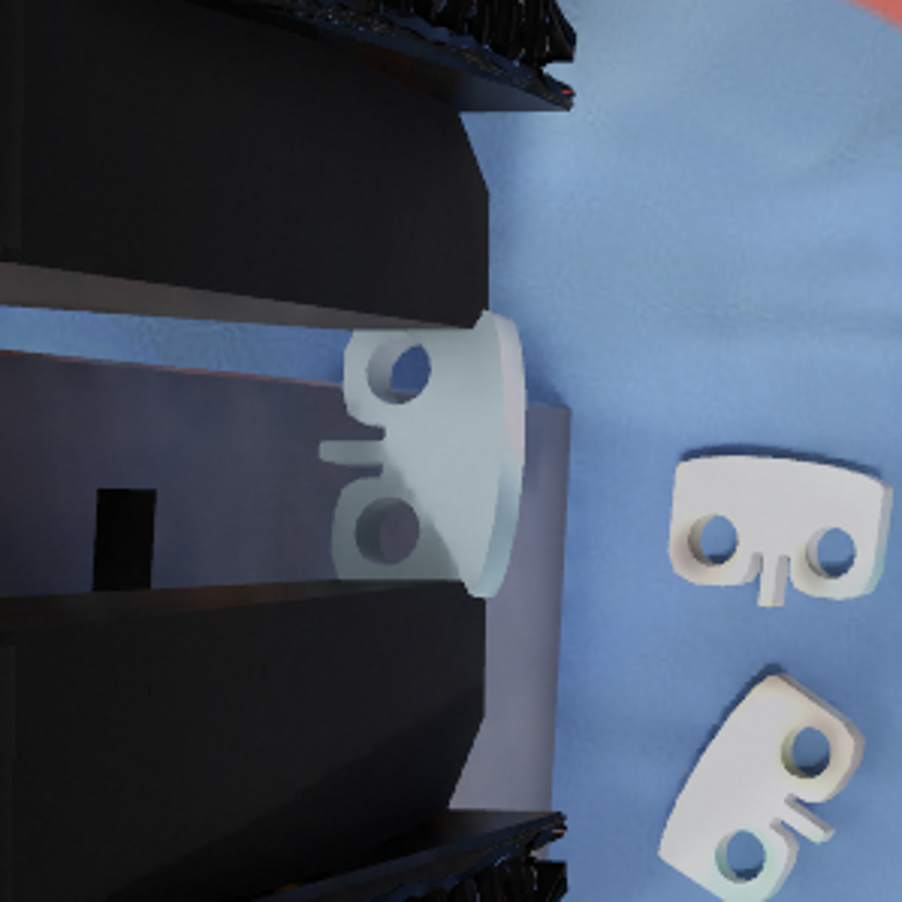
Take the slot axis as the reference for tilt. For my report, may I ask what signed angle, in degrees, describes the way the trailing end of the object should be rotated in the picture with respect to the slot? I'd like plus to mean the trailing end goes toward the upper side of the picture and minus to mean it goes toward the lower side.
-2°

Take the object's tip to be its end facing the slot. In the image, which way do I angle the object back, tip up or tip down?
Tip up

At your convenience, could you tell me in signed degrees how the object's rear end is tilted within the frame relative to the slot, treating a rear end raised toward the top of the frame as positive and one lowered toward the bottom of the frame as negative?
+2°

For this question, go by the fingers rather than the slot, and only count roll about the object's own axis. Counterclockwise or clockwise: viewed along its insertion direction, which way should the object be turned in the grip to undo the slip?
It should be turned counterclockwise in the grip.

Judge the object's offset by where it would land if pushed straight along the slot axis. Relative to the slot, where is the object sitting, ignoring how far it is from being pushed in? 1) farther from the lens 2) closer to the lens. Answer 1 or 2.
1

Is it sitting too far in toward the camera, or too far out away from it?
Too far out away from it

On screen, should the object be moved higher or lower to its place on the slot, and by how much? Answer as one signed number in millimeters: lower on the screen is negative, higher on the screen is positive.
-13.6 mm

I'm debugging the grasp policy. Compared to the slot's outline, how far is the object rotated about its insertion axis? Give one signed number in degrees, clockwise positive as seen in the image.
6°
